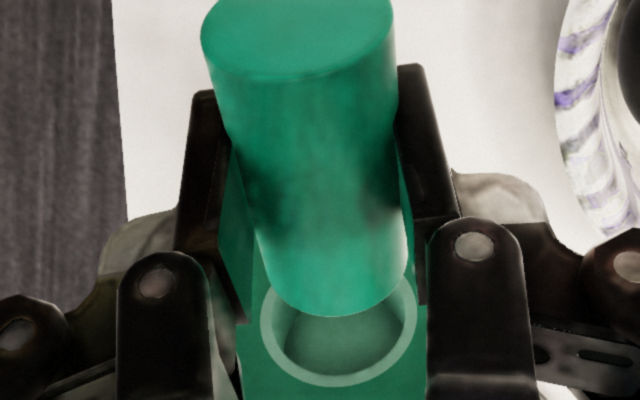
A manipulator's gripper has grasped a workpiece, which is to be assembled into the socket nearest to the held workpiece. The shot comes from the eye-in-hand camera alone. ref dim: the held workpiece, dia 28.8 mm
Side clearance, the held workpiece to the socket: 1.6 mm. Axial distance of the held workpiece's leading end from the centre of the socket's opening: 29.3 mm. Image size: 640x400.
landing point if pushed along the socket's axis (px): (350, 328)
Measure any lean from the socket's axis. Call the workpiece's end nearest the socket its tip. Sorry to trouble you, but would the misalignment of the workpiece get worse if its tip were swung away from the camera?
No
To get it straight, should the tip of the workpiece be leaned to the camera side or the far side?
Lean it 3.7° to the far side.
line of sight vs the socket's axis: 30.8°
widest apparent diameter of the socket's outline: 134 px
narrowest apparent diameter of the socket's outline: 117 px
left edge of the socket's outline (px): (271, 327)
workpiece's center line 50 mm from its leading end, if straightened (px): (299, 73)
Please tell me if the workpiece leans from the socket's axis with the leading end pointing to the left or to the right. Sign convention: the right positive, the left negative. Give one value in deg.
-1.1
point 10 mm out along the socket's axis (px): (332, 290)
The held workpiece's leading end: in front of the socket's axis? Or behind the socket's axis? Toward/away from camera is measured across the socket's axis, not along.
in front
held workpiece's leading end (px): (336, 258)
